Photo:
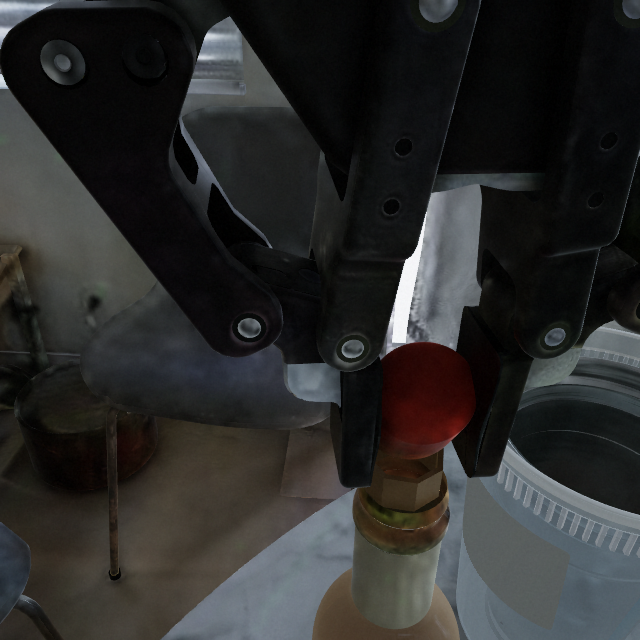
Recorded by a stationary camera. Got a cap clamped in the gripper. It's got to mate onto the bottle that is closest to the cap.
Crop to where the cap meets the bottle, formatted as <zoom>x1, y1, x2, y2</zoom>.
<zoom>260, 330, 480, 550</zoom>
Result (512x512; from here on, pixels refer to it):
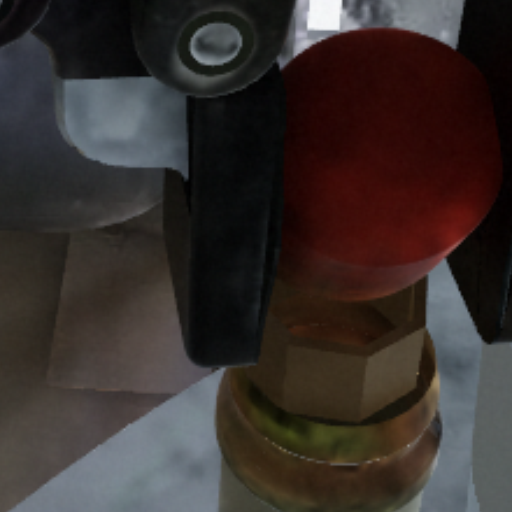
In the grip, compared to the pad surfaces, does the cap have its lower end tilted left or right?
Right
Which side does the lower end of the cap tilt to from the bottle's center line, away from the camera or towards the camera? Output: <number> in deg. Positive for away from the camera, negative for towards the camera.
30
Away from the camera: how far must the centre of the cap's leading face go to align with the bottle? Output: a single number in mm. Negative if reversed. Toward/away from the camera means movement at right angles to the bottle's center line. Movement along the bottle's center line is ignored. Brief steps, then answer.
Lower end at [349, 184], bottle at [334, 284]
Gap along the axis ≈ 13.1 mm
Pushed straight on, it lands at [338, 277]
Its miss has a component of 7.3 px away from the camera
Scale that way ≈ 6.43 px/mm
Offset = 7.3 / 6.43 = 1.1 mm
Answer: -1.1
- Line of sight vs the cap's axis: 22°
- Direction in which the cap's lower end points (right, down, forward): [-0.05, 0.46, 0.89]
